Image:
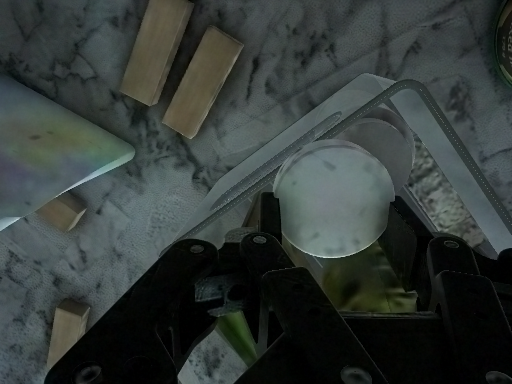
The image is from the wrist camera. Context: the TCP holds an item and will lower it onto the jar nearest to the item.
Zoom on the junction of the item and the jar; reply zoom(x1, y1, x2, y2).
zoom(180, 40, 460, 320)
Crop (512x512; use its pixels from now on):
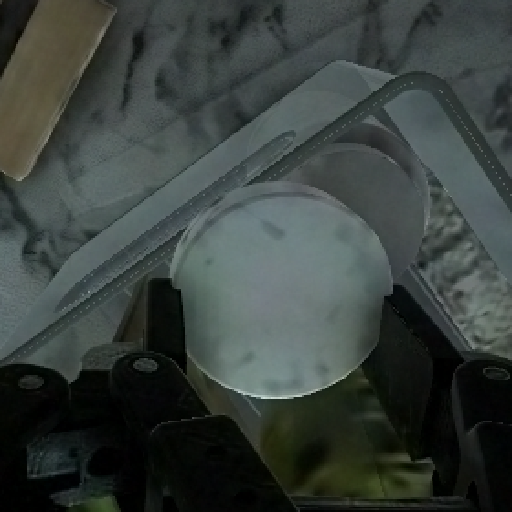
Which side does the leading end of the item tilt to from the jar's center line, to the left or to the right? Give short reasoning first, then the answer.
Leading end at (271, 281)
10 mm back along its center line: (279, 295)
If it were straight, that would be at (273, 297)
The difference has a component of 6.0 px to the right
At about 4.7 px/mm, that's 6.0 / 4.7 = 1.3 mm
Its back end leans asin(1.3 / 10) = 7° that way, so its leading end points to the left
Answer: Left
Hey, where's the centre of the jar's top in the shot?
(345, 227)
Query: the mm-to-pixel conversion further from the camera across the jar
3.6
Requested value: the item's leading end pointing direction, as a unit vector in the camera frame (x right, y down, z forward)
[0.01, -0.29, 0.96]
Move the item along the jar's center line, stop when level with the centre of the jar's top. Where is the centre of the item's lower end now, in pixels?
(266, 237)
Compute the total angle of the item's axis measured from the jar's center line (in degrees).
7
